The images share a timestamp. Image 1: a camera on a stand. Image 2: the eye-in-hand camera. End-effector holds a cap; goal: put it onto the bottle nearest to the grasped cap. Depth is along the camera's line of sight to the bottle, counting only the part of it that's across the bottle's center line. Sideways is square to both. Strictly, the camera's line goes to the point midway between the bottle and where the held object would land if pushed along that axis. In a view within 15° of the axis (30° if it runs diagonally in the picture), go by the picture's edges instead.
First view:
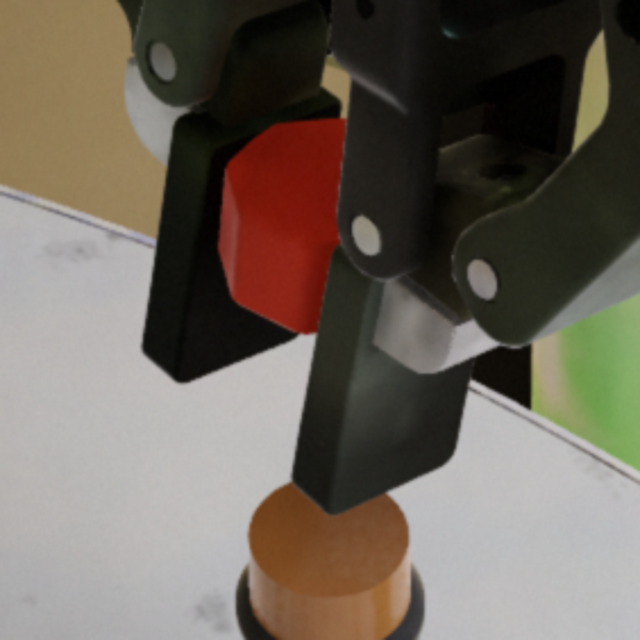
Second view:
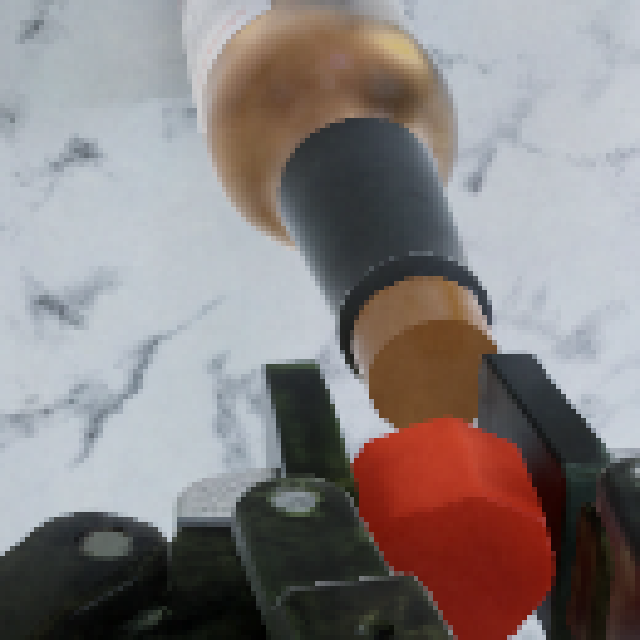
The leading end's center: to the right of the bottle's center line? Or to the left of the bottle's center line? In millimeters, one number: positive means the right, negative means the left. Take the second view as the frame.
-6
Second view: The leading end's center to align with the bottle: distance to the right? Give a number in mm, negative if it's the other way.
6
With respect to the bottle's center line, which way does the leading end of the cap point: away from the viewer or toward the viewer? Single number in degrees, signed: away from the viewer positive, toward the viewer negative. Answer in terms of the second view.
4
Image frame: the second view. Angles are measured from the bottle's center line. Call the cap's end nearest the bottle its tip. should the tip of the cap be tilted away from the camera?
no
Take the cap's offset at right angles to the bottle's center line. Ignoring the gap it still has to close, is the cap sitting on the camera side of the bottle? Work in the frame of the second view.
Yes
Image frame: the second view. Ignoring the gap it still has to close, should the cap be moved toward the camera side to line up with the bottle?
No
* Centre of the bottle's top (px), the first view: [328, 535]
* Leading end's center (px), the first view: [320, 266]
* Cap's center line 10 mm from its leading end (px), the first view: [324, 203]
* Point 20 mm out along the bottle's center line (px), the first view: [328, 426]
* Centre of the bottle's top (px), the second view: [436, 379]
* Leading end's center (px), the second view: [429, 505]
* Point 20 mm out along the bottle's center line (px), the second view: [469, 464]
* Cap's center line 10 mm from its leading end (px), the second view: [447, 557]
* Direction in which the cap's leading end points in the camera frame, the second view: [-0.06, -0.50, 0.86]
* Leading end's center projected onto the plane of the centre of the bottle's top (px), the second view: [375, 342]
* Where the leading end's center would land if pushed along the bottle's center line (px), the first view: [322, 466]
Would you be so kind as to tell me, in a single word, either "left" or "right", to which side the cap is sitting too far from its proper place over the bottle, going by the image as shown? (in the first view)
left
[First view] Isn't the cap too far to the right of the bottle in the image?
No
